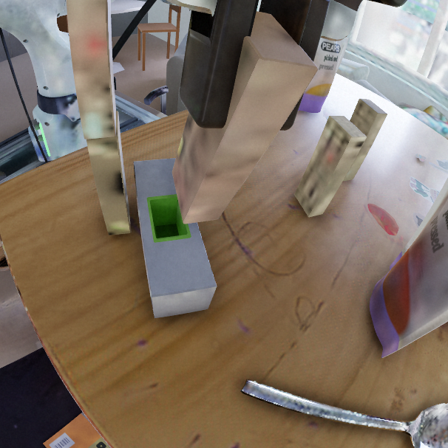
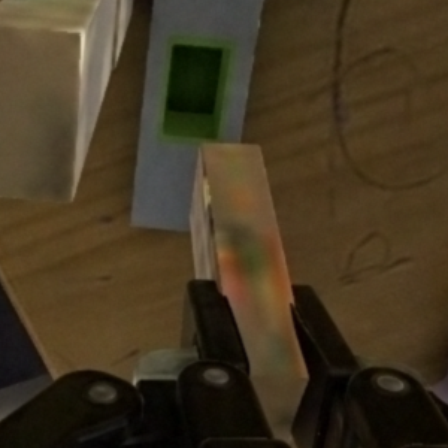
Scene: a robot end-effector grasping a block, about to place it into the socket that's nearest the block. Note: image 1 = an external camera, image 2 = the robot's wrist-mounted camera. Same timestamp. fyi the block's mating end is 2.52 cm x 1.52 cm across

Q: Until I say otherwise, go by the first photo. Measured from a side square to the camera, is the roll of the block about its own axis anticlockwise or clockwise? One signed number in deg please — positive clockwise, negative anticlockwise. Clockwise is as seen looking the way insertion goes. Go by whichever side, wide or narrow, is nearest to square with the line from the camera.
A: -34
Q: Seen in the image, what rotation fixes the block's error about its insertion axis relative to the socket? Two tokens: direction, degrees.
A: clockwise 2
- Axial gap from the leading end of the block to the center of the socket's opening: 30.7 mm
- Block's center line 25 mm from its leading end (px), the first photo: x=209, y=161
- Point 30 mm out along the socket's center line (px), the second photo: x=198, y=124
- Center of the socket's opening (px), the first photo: x=167, y=216
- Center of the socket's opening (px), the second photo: x=195, y=93
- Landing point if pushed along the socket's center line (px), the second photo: x=217, y=144
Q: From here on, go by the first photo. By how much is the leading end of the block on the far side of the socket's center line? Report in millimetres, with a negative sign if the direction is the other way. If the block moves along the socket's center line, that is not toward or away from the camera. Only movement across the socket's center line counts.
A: -12.0
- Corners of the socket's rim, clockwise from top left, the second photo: x=172, y=43, x=231, y=48, x=217, y=139, x=162, y=134
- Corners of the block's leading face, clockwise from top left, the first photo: x=171, y=171, x=203, y=169, x=218, y=219, x=183, y=224
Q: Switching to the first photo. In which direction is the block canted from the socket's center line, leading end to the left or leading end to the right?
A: Left
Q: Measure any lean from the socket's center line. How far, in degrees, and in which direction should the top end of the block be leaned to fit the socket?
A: 8° to the left
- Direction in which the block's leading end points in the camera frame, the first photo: [-0.22, 0.54, 0.81]
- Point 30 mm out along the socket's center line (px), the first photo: x=168, y=175
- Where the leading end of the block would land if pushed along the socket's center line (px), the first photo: x=188, y=236
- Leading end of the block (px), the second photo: x=223, y=182
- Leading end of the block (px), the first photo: x=194, y=195
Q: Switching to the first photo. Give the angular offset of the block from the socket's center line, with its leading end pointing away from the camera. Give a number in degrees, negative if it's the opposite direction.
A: +14
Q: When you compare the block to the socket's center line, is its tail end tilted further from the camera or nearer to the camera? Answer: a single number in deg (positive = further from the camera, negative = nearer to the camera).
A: -14
